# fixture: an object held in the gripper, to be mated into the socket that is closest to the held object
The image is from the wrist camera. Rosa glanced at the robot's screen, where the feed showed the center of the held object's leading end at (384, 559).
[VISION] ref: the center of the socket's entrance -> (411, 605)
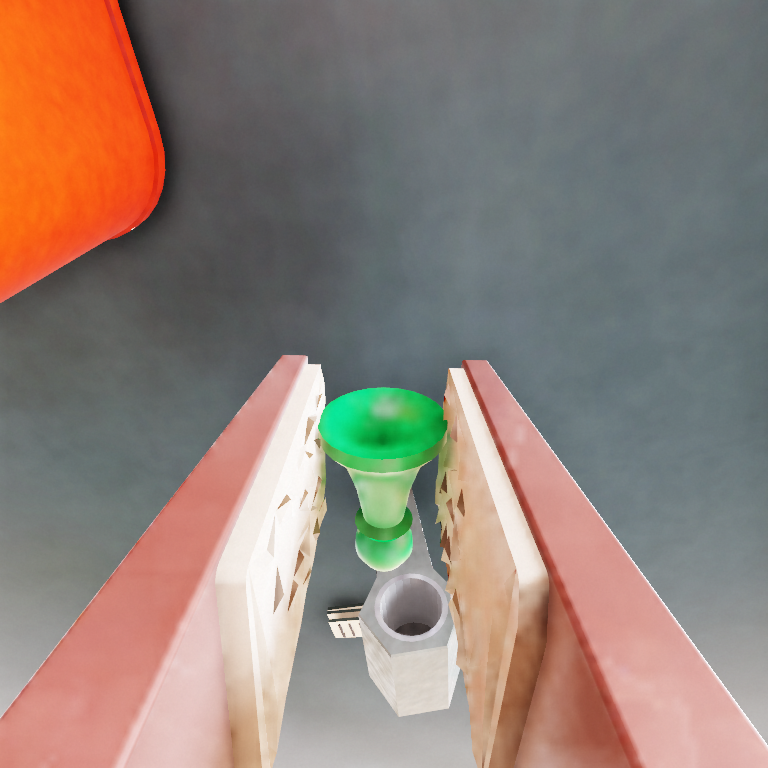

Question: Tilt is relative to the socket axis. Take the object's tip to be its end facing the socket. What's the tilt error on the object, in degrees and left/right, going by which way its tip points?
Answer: 4° left

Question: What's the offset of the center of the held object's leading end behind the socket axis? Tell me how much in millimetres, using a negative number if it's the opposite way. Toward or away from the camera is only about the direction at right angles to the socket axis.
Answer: -6.5

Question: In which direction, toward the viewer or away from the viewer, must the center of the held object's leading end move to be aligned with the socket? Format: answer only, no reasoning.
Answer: away

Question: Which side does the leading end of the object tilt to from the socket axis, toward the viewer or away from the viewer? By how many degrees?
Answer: toward, 3°

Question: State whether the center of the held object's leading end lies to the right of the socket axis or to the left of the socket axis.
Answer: left

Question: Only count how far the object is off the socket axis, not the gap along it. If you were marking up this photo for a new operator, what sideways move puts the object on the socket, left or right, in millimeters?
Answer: Right, 3.8 mm
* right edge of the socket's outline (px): (442, 602)
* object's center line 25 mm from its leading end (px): (382, 427)
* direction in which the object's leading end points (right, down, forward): [0.01, 0.87, 0.48]
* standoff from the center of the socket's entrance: 22.8 mm
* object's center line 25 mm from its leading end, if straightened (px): (369, 435)
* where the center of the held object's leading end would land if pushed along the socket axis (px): (394, 640)
